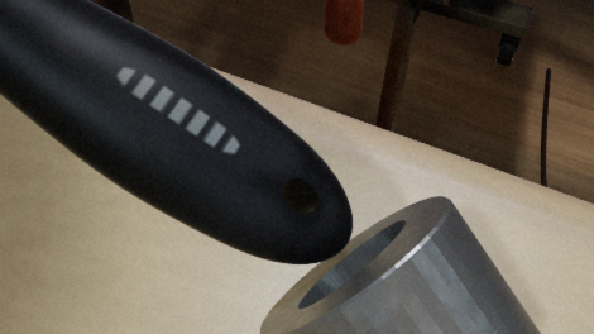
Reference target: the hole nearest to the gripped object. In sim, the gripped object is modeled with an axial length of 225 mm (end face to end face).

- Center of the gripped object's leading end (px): (347, 243)
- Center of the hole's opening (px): (353, 262)
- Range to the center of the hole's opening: 14.5 cm
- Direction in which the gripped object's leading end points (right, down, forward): [0.81, 0.54, 0.25]
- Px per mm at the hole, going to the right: 5.1
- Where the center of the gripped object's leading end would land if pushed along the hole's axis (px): (353, 251)

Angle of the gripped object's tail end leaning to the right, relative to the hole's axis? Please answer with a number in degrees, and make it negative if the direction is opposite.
-21

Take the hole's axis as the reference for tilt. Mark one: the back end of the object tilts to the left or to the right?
left

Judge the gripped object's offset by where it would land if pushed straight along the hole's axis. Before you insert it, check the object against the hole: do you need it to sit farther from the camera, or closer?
Closer

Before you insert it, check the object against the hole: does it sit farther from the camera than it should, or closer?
Farther

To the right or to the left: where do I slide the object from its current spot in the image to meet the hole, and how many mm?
To the left, 1.4 mm

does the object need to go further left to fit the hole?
yes

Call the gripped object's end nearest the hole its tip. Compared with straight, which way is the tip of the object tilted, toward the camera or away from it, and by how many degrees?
Away from the camera, 2°

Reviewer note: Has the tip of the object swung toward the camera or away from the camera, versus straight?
The tip has swung 2° away from the camera.
